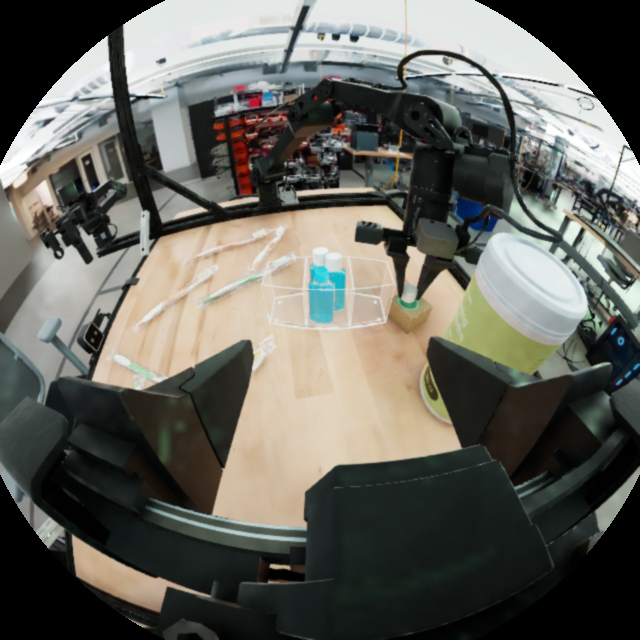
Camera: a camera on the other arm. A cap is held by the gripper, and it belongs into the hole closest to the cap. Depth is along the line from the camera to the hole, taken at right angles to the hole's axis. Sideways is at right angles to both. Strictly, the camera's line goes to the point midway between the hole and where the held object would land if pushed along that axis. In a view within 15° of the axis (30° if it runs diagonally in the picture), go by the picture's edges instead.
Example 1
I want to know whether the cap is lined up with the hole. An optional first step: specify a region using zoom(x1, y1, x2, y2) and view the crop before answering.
zoom(350, 260, 450, 360)
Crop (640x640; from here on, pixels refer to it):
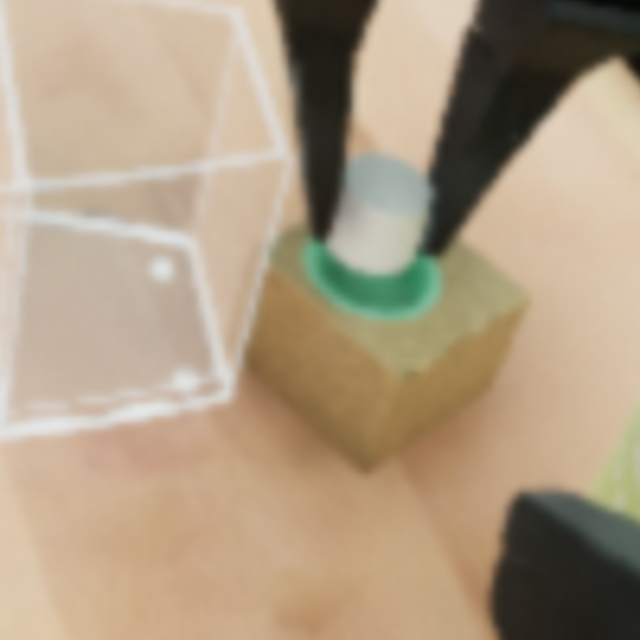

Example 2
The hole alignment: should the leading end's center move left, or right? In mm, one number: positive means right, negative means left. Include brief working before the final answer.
Leading end at (368, 240), hole at (373, 268)
Gap along the axis ≈ 7.6 mm
Pushed straight in, it lands at (360, 264)
Its miss has a component of 13.1 px left
Scale that way ≈ 4.15 px/mm
Offset = 13.1 / 4.15 = 3.2 mm
=> +3.2
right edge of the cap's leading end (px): (413, 257)
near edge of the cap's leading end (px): (358, 271)
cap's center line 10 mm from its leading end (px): (379, 209)
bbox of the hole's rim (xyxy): [315, 227, 430, 311]
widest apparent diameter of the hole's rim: 119 px
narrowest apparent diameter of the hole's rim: 78 px
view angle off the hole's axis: 49 degrees
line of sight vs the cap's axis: 50 degrees
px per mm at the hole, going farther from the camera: 2.7
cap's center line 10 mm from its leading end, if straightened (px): (377, 209)
